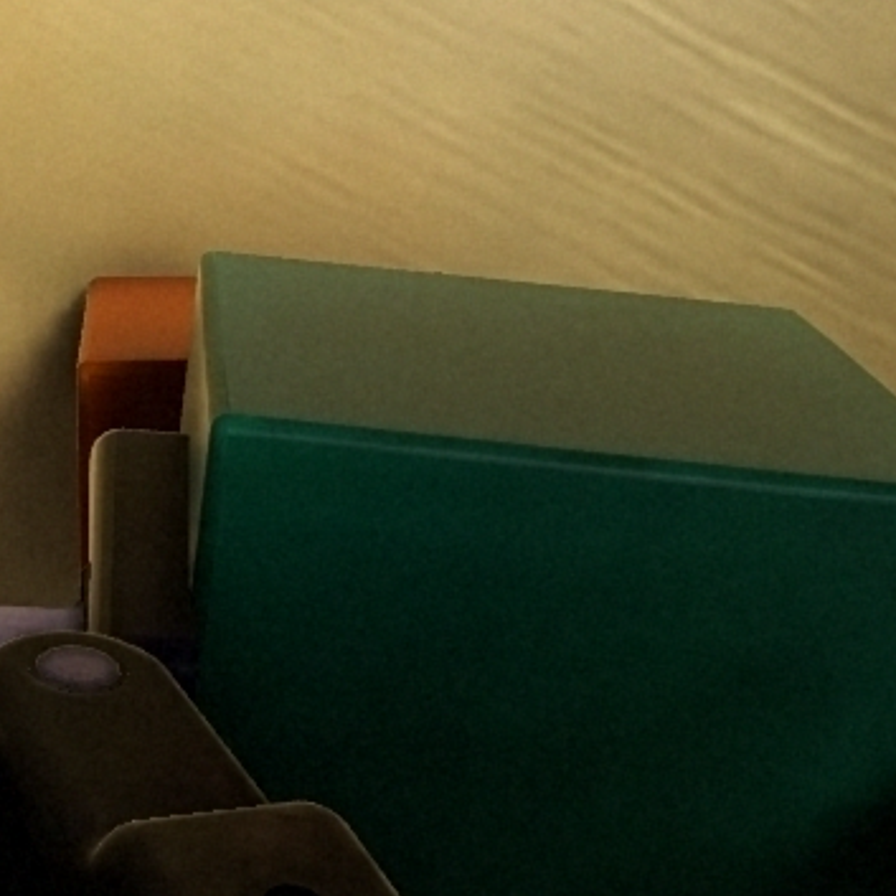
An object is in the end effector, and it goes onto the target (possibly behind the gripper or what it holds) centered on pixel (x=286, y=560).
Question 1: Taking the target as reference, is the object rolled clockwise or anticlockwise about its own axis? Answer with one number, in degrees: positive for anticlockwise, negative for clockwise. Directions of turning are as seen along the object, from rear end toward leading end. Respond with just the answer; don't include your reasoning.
-7
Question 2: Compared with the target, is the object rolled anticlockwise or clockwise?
clockwise
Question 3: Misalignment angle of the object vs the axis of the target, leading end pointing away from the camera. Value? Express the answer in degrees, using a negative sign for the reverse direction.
-1
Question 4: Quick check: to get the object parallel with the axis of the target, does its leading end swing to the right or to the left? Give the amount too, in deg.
0°
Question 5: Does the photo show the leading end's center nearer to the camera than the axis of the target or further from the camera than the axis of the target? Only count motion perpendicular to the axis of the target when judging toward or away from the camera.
nearer
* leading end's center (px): [456, 561]
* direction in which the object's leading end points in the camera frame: [0.05, -0.26, 0.97]
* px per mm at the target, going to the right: 10.7
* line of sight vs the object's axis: 21°
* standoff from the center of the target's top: 14 mm
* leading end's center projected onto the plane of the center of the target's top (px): [436, 510]
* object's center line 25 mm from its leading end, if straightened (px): [499, 670]
